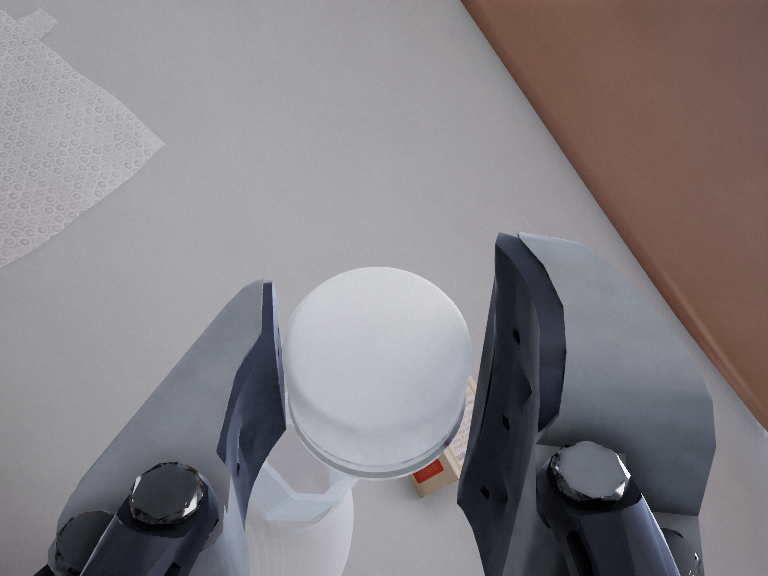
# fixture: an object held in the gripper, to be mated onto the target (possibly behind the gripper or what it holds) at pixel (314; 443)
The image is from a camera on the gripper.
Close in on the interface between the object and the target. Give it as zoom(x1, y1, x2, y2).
zoom(190, 216, 550, 576)
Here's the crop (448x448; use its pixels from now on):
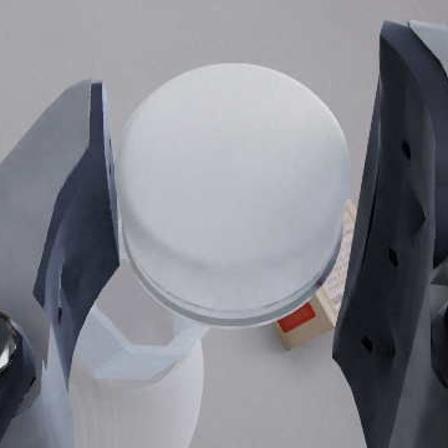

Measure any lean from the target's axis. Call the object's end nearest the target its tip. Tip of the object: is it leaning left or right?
Right.
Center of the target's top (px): [155, 282]
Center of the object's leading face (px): [232, 220]
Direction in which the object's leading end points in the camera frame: [0.00, 0.51, 0.86]
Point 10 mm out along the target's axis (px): [177, 263]
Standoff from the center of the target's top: 30 mm
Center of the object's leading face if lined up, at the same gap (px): [231, 220]
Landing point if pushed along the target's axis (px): [156, 283]
